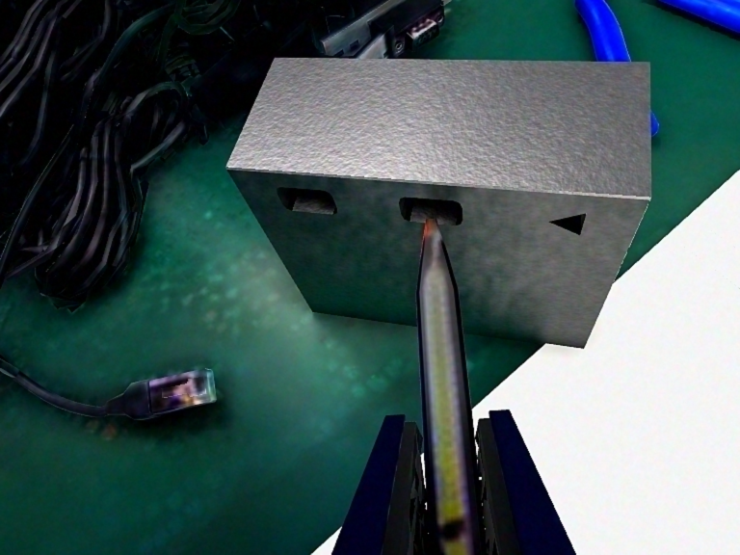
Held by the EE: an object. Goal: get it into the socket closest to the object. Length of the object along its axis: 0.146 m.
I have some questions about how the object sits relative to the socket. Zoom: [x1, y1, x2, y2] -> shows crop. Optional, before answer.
[300, 180, 500, 380]
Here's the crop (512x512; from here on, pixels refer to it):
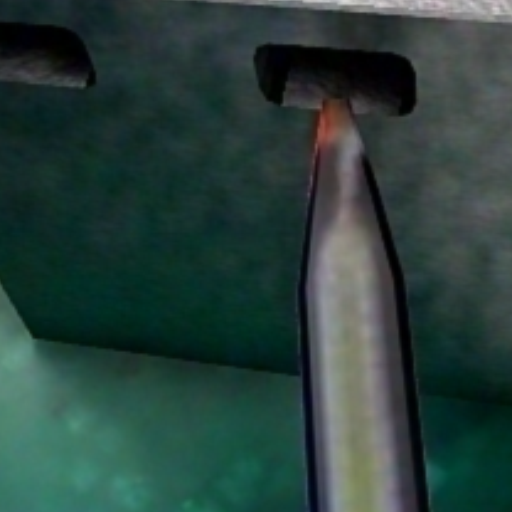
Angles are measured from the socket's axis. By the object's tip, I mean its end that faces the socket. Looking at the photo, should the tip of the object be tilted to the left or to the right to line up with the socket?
To the right.
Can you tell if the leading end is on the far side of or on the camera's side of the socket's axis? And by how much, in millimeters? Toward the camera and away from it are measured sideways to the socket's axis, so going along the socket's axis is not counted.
0.0 mm
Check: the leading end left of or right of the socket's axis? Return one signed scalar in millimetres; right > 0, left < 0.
0.5
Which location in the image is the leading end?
(336, 101)
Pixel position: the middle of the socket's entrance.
(335, 80)
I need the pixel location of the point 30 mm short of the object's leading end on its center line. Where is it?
(359, 394)
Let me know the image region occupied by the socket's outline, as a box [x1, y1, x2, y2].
[249, 41, 417, 118]
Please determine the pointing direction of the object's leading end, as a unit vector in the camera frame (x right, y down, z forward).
[-0.01, -0.88, 0.47]
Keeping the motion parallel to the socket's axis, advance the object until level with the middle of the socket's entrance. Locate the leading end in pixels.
(340, 82)
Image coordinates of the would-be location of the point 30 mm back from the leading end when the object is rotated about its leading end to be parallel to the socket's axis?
(275, 387)
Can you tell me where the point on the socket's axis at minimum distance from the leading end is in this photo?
(330, 100)
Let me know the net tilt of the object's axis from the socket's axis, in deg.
14°
